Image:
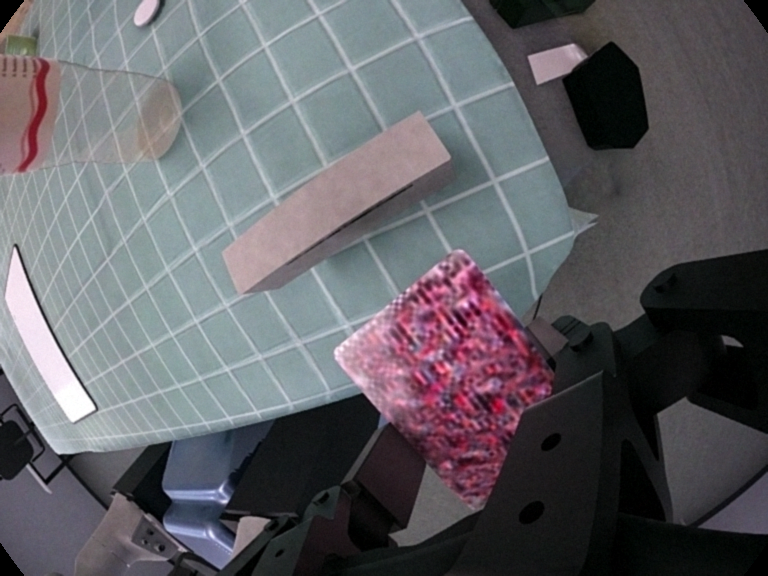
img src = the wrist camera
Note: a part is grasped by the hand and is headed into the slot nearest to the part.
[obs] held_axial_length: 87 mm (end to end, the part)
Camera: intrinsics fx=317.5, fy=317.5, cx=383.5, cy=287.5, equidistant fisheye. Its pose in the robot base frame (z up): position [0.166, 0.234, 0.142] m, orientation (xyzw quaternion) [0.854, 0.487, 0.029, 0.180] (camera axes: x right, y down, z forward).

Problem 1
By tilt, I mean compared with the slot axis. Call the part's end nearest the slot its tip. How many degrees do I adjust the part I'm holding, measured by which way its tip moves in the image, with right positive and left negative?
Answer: 12°

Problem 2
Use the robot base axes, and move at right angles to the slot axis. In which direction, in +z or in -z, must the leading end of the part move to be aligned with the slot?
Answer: -z

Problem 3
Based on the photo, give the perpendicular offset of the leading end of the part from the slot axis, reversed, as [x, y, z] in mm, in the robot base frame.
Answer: [3.0, -4.9, -9.6]

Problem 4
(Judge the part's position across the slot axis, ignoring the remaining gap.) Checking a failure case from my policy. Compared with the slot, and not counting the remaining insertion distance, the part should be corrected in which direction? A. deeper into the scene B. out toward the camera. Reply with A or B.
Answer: A

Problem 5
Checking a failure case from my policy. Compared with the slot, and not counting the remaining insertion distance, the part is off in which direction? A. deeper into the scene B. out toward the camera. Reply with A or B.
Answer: B

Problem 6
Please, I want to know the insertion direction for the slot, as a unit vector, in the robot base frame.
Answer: [-0.96, 0.00, -0.30]

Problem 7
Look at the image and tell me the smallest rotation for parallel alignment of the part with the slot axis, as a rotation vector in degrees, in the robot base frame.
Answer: [3, -3, -11]

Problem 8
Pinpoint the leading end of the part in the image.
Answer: (390, 303)

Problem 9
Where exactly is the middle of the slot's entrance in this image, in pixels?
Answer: (345, 226)

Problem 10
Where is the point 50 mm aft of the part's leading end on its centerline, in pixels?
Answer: (483, 415)

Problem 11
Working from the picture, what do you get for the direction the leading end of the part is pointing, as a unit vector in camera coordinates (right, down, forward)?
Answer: [-0.64, -0.77, 0.06]

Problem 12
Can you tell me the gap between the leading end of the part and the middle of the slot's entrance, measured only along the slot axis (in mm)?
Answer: 32.5 mm

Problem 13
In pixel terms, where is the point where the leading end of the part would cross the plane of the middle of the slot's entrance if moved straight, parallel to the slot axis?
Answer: (345, 216)

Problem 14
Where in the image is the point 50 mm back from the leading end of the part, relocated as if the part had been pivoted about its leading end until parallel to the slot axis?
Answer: (458, 432)

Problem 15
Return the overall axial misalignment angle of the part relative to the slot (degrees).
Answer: 12°
